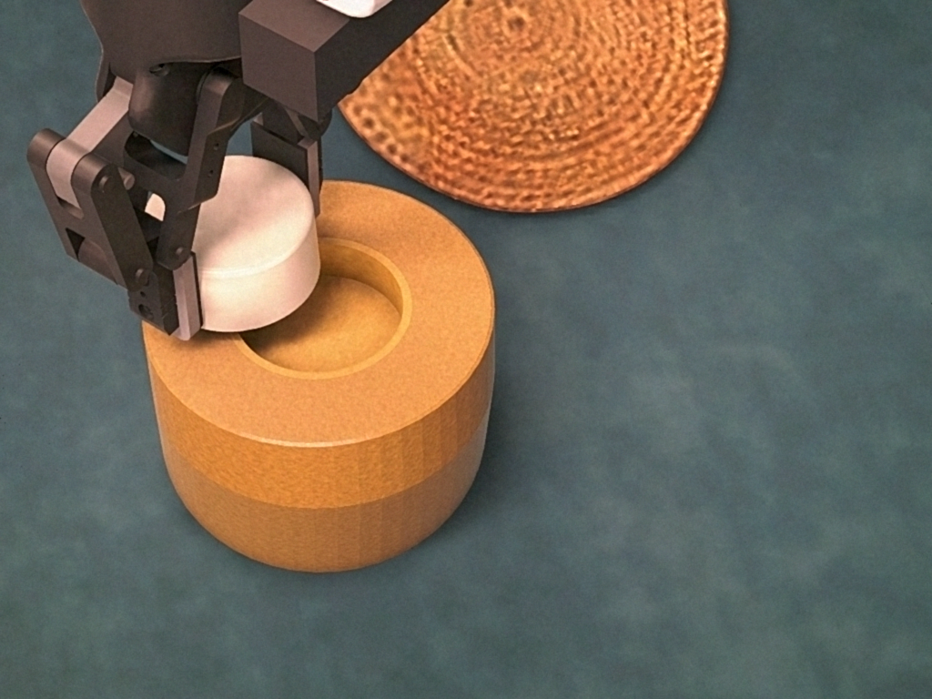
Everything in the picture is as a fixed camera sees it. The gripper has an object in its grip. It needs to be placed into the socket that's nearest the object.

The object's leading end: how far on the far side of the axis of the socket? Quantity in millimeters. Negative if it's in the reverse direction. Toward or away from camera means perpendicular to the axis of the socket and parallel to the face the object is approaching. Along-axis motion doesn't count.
10
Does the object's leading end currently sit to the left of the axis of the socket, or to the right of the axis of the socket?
left
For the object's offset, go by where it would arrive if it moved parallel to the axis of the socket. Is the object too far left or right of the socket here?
left
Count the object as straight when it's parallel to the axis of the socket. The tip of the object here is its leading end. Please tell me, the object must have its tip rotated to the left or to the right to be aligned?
To the left.
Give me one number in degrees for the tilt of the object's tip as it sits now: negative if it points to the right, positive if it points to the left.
-1.6°
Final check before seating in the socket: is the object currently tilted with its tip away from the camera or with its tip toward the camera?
It is tilted with its tip 2.5° toward the camera.
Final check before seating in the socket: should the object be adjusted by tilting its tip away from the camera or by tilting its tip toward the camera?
It should be adjusted by tilting its tip 2.5° away from the camera.
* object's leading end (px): [236, 270]
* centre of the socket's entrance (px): [318, 306]
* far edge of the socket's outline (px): [311, 244]
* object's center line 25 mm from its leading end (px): [228, 216]
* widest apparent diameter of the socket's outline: 170 px
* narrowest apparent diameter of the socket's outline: 128 px
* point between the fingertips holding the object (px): [230, 259]
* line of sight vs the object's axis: 44.5°
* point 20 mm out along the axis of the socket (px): [315, 265]
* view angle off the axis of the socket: 41.0°
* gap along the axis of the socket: 11 mm
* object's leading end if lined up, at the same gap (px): [316, 285]
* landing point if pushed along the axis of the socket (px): [239, 292]
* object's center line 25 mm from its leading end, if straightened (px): [230, 218]
